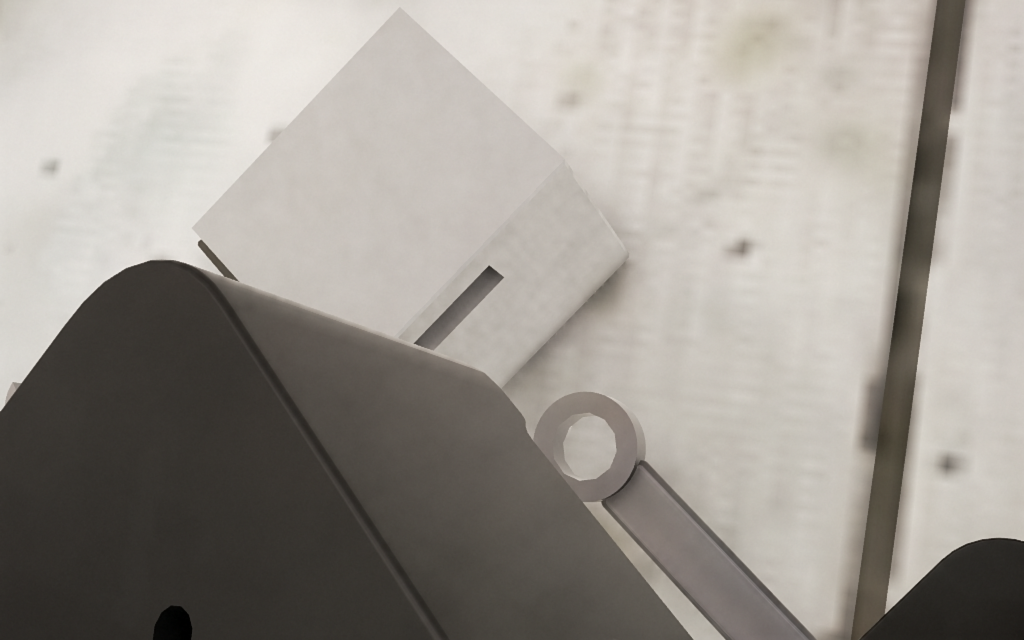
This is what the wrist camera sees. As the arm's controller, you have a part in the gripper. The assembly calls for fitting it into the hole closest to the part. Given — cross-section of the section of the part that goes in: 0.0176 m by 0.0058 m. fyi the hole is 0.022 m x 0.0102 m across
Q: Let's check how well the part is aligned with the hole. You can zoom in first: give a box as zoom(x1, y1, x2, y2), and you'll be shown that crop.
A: zoom(230, 80, 790, 640)
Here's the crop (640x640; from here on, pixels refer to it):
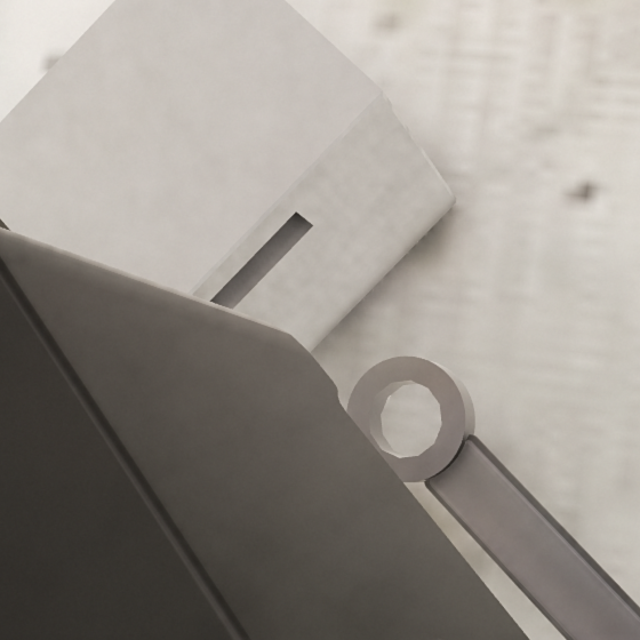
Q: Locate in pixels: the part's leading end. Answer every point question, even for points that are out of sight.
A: [369, 376]
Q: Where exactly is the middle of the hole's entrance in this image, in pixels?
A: [256, 269]
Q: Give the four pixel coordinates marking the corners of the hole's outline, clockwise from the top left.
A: [296, 211], [313, 225], [218, 323], [196, 314]
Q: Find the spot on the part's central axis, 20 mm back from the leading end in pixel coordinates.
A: [465, 476]
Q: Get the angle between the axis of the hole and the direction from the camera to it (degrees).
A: 70
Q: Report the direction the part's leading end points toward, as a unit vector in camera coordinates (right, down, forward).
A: [-0.66, -0.67, 0.35]
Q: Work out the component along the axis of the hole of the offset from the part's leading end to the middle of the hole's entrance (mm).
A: 27
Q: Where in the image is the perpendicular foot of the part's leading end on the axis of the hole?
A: [372, 388]
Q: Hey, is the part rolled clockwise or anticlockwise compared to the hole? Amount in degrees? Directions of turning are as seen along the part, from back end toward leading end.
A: 5 degrees anticlockwise
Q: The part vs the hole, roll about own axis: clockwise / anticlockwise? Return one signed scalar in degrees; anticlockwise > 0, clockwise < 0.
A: 5
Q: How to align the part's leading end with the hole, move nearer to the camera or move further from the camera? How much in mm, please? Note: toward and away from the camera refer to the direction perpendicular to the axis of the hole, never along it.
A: 7 mm further
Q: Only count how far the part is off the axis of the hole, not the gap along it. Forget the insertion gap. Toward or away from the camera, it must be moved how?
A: Away from the camera
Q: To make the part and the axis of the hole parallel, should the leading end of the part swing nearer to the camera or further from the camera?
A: Nearer
